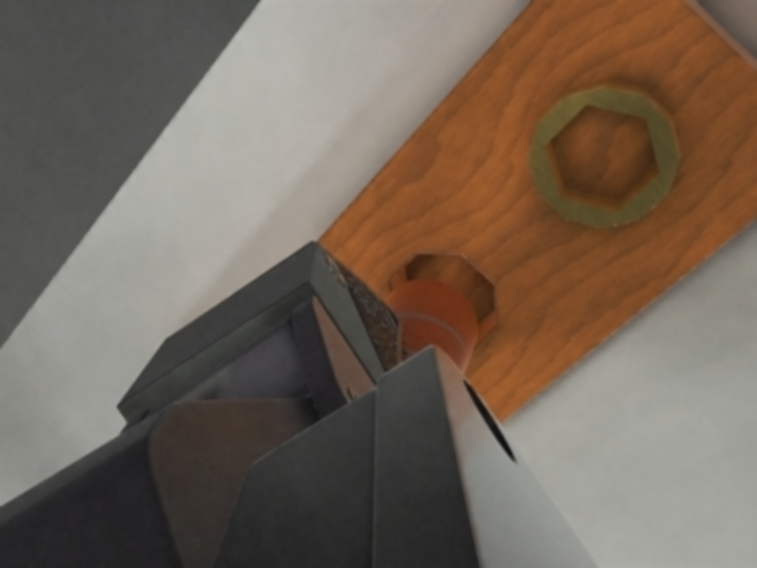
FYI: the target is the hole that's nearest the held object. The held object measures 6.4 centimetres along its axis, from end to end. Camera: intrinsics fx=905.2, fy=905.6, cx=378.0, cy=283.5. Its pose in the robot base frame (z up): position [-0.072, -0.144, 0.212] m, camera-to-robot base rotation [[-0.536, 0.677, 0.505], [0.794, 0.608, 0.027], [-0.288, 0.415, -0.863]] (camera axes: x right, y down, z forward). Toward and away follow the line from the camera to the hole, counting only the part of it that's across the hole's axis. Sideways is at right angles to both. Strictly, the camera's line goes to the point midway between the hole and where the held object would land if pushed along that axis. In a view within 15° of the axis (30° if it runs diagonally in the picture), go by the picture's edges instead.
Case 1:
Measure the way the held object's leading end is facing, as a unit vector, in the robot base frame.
[0.07, 0.01, -1.00]

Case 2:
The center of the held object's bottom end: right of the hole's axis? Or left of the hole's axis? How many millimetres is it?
left, 0.4 mm

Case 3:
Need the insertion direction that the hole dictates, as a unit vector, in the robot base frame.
[0.00, 0.00, -1.00]

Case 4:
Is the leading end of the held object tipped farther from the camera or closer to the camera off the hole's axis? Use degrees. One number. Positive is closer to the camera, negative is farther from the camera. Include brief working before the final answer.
If it were straight, the held object would be seen about 31° from end-on
It's seen about 27° from end-on
Its rear end leans 31 - 27 = 4° closer to the camera, so its leading end points farther from the camera
Answer: -4

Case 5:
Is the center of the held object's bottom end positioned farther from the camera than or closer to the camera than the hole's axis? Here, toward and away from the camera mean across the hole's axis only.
farther

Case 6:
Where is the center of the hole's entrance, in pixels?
[441, 303]

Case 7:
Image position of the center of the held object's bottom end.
[429, 324]

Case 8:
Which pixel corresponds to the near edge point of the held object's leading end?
[450, 283]

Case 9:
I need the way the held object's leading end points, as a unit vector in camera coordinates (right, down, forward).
[0.26, -0.36, 0.90]

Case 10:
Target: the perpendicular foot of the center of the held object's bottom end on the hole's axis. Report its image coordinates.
[436, 313]

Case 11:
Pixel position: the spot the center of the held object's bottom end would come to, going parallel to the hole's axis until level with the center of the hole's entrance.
[434, 313]
